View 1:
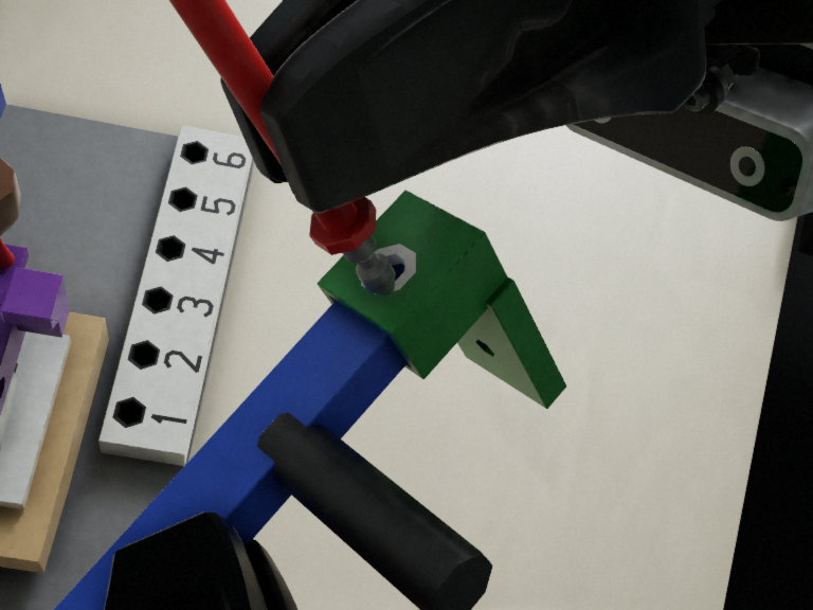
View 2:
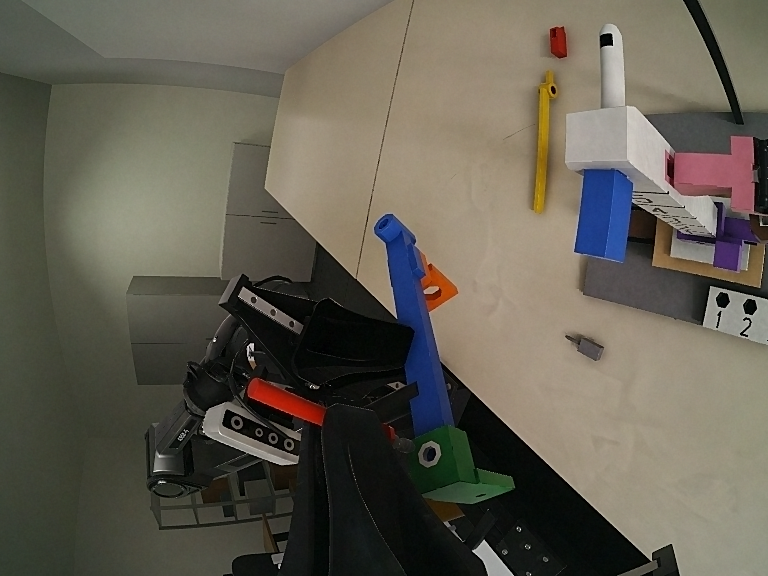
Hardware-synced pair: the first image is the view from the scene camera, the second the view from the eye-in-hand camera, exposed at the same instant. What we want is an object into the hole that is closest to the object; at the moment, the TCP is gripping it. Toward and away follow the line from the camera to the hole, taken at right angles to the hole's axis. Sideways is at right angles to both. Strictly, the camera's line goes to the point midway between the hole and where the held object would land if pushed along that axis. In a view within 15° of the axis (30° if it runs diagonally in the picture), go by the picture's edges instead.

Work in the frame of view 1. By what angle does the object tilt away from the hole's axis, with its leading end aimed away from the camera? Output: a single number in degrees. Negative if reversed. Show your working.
If it were straight, the object would be seen about 43° from end-on
It's seen about 42° from end-on
Its tail end leans 43 - 42 = 1° towards the camera, so its leading end points away from the camera
Final answer: 1
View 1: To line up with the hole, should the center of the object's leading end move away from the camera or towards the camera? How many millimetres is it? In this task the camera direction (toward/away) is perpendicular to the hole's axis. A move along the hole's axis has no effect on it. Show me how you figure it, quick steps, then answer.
View 1: leading end at (387,289), hole at (388,269)
View 2: leading end at (412,447), hole at (429,454)
Let g be the gap along the axis, d the offset away from view 1's camera, and s the offset to the right in view 1
s ≈ -2.3 mm
In view 1 it looks -3.0 mm out along the axis: 0.69 g + 0.72 d + 0.01 s = -3.0
In view 2 it looks 7.7 mm out along the axis: 0.58 g - 0.79 d - 0.21 s = 7.7
Solving: g = 3.0 mm, d = -7.0 mm
Final answer: Away, 7.0 mm
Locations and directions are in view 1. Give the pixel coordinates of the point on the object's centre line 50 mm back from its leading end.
(261,98)
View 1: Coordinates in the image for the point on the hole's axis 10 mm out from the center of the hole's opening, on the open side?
(368,236)
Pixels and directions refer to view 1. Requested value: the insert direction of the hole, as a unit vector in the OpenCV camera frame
[0.36, 0.56, 0.74]
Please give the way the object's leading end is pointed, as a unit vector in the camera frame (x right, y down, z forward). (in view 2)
[0.65, 0.50, 0.57]
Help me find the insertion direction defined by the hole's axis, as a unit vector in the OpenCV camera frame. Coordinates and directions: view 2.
[0.65, 0.50, 0.58]
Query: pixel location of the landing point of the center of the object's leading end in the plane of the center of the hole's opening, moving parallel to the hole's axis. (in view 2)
(416,449)
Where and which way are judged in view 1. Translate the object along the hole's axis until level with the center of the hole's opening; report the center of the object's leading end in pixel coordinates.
(393,299)
